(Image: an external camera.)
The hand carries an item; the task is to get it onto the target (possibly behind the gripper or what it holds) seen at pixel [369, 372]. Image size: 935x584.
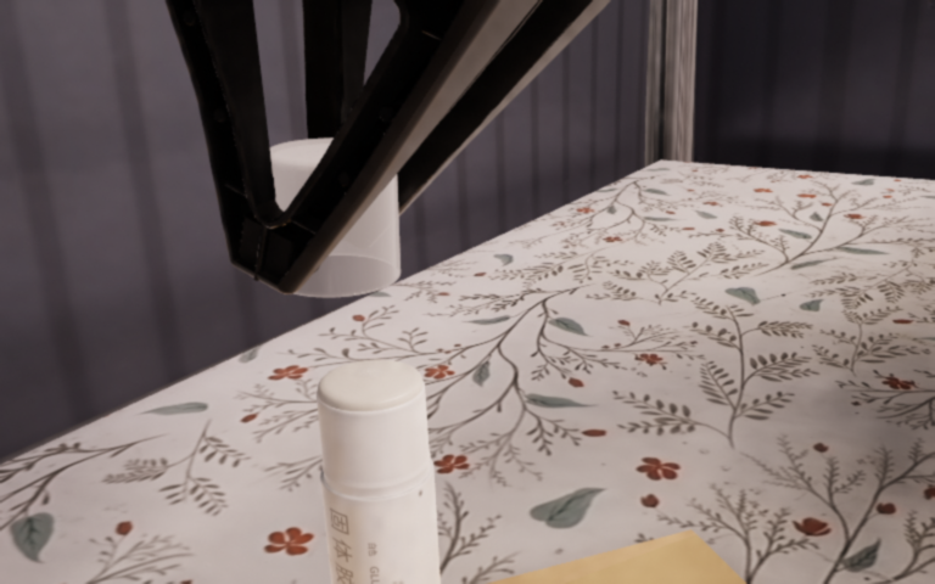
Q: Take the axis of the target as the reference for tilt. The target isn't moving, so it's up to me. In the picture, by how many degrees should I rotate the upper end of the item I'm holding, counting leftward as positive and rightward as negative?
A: 3°

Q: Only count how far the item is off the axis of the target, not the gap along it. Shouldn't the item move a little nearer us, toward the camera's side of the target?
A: No

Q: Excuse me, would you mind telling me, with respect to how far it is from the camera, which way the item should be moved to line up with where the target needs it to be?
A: Farther from the camera

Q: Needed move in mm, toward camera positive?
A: -4.1 mm

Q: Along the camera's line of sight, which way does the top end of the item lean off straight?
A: Toward the camera

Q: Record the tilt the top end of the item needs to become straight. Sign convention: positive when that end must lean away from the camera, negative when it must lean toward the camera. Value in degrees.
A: 2°

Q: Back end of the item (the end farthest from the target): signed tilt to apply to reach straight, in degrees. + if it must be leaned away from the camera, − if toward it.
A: 2°

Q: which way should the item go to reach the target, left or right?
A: right
